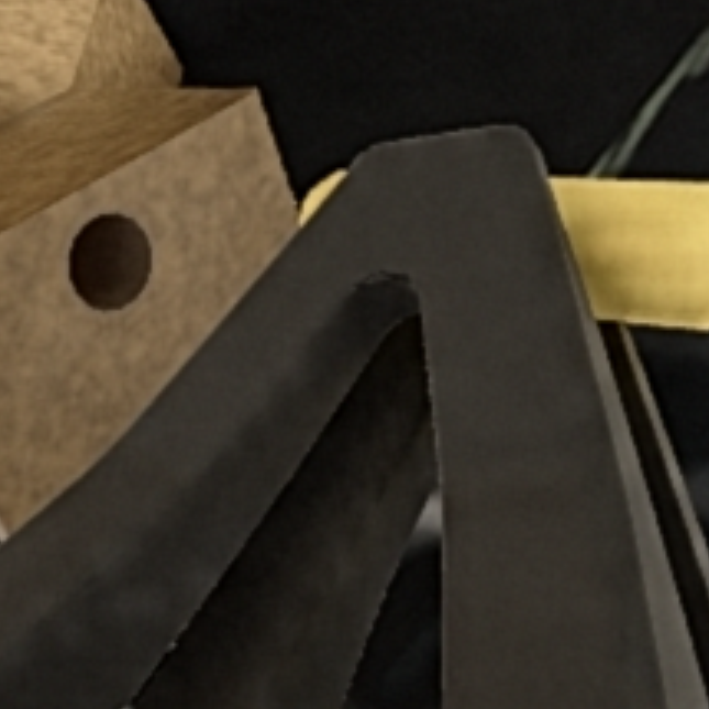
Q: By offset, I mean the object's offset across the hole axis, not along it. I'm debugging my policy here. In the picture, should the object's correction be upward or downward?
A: Downward
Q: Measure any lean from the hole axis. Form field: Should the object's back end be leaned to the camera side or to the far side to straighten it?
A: The back end should be leaned 7° to the camera side.
